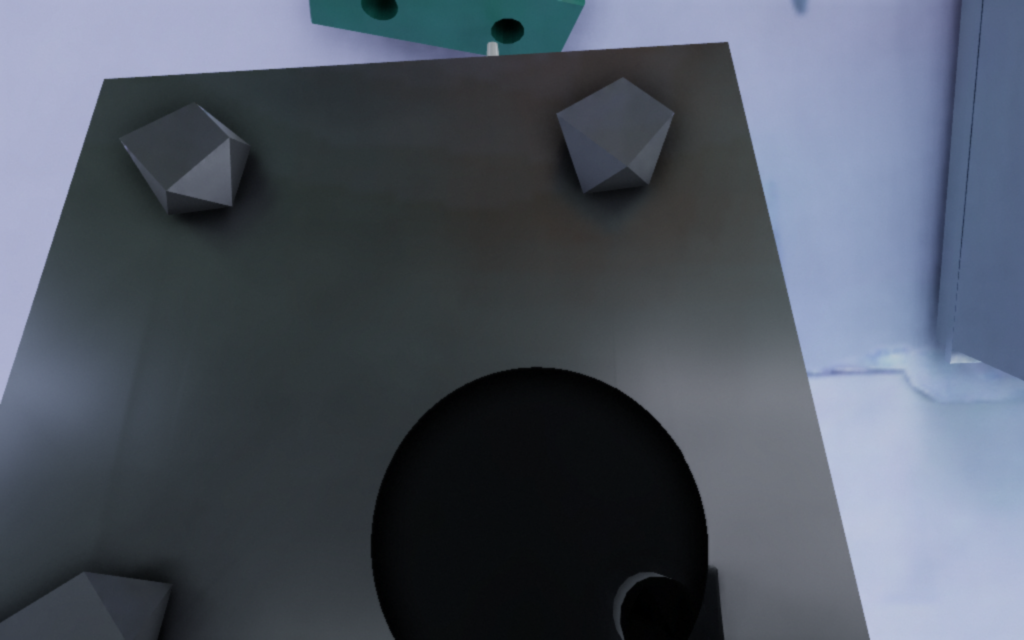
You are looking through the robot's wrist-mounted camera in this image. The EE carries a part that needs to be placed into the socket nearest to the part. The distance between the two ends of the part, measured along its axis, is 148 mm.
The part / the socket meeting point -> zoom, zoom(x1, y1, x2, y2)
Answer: zoom(420, 0, 550, 130)
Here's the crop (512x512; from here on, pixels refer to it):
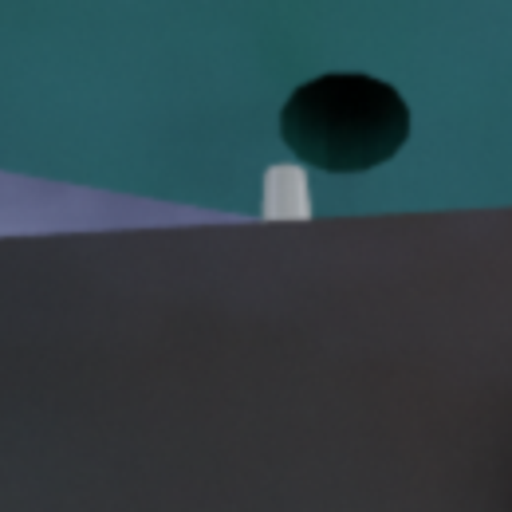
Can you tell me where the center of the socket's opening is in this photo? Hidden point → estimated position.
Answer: (345, 124)
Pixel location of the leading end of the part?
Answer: (285, 174)
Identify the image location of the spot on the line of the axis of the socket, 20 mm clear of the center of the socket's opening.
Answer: (351, 480)
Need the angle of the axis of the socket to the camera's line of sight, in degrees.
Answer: 47°
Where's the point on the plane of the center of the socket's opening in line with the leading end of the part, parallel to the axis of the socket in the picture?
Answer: (284, 124)
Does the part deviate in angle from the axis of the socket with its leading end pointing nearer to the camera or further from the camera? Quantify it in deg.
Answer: Nearer, 13°
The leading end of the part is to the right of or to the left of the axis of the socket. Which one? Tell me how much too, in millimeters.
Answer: Left, 3.0 mm
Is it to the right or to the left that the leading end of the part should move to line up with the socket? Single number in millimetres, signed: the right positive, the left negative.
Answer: 3.0
